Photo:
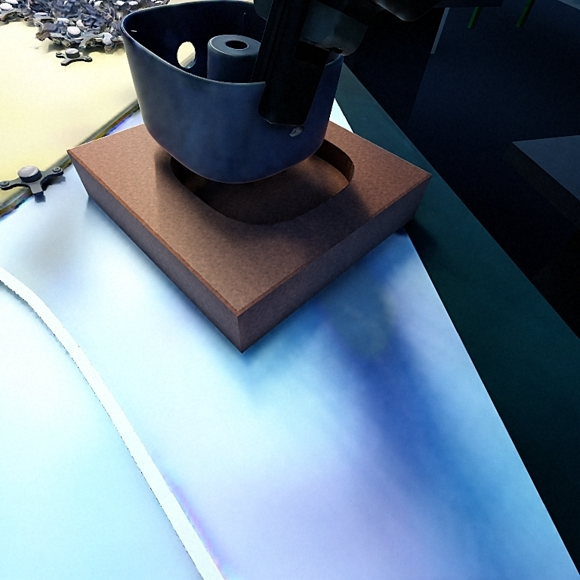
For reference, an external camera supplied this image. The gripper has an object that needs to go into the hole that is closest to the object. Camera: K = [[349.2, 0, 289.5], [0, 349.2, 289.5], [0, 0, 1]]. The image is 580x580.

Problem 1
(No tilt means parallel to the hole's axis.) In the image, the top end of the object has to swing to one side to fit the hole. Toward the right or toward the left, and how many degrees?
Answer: Toward the left, 4°
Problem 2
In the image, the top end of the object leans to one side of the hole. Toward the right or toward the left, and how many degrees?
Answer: Toward the right, 4°
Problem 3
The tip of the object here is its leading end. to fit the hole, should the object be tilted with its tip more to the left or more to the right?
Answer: right
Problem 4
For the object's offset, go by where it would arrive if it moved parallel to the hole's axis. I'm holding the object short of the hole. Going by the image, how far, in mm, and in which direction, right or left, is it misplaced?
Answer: 13.5 mm, left
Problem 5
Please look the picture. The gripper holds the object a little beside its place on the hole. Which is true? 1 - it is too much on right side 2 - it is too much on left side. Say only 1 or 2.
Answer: 2
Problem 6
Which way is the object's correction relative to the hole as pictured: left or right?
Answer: Right
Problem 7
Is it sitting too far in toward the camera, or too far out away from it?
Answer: Too far out away from it
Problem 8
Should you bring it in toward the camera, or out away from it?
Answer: In toward the camera
